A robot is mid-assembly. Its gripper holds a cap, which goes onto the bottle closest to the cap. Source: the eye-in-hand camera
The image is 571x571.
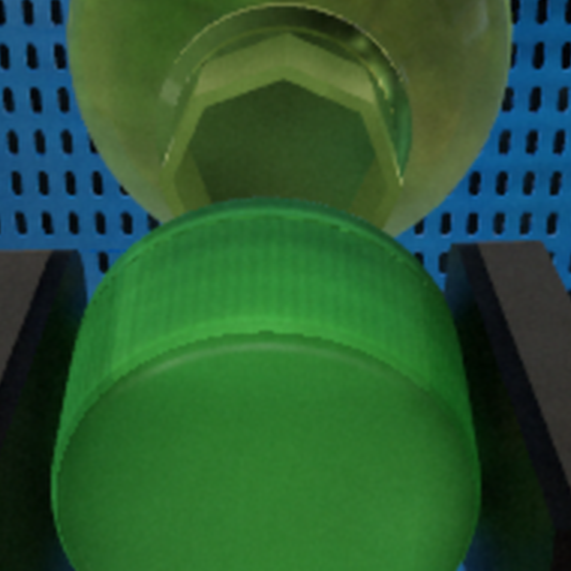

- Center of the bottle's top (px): (279, 184)
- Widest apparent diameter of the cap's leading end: 381 px
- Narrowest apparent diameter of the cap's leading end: 323 px
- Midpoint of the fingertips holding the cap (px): (267, 390)
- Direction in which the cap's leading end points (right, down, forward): [0.00, -0.46, 0.89]
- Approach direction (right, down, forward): [0.02, -0.40, 0.92]
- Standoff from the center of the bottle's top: 32.1 mm
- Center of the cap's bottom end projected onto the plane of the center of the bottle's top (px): (277, 225)

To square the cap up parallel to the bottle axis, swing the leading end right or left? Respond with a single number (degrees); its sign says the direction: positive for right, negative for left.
+1

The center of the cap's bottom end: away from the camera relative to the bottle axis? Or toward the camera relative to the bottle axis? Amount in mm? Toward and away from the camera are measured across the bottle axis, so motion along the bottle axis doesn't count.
4.6 mm away

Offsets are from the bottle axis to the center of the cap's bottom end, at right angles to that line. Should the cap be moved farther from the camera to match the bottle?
No

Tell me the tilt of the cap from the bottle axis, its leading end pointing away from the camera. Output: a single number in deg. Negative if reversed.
-4

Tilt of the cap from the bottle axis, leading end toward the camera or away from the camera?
Toward
